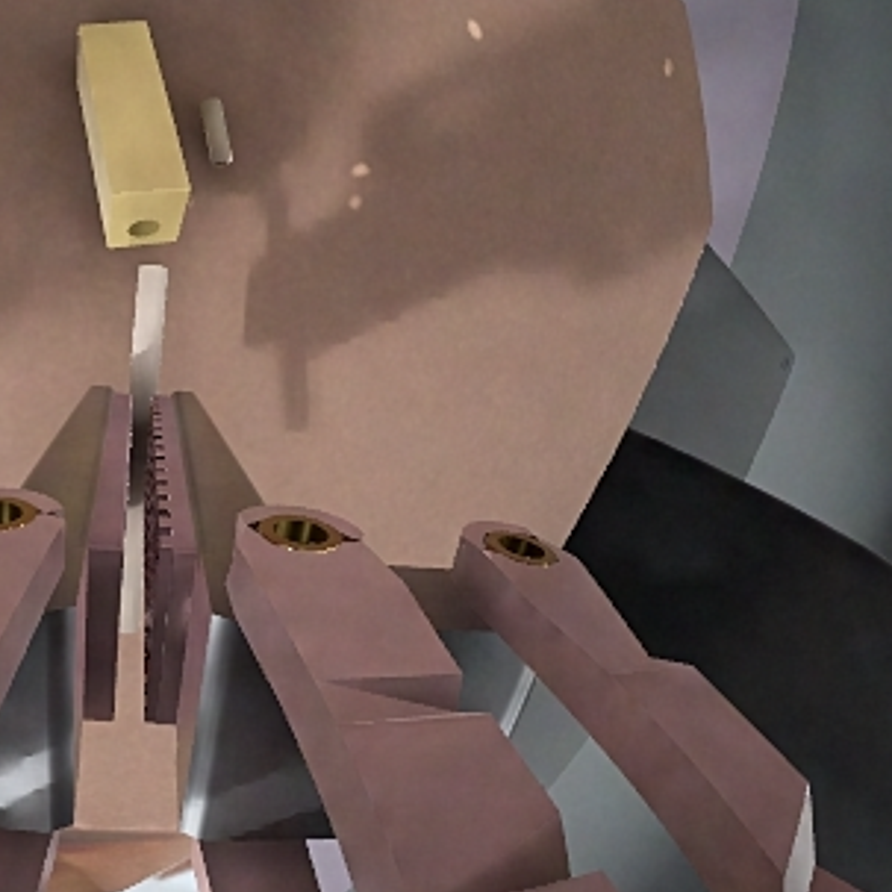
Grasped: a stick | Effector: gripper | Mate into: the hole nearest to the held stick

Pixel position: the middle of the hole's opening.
[144, 228]

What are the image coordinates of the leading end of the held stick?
[153, 268]

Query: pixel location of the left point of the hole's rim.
[127, 232]

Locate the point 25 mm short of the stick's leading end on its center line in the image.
[141, 413]

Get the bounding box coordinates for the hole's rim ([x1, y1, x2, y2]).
[127, 219, 160, 237]

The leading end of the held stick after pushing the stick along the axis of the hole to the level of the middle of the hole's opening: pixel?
[145, 228]

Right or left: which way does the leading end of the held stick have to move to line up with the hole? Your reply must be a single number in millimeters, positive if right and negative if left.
-0.2

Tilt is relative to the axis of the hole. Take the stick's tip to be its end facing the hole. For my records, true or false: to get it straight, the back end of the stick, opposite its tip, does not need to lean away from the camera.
True

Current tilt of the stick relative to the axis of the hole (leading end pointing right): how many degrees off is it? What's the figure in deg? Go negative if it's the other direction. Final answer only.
15.3

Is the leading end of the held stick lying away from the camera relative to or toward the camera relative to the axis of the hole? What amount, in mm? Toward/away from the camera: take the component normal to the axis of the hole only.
away, 0.1 mm

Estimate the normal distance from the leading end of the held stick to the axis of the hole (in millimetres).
0.2 mm
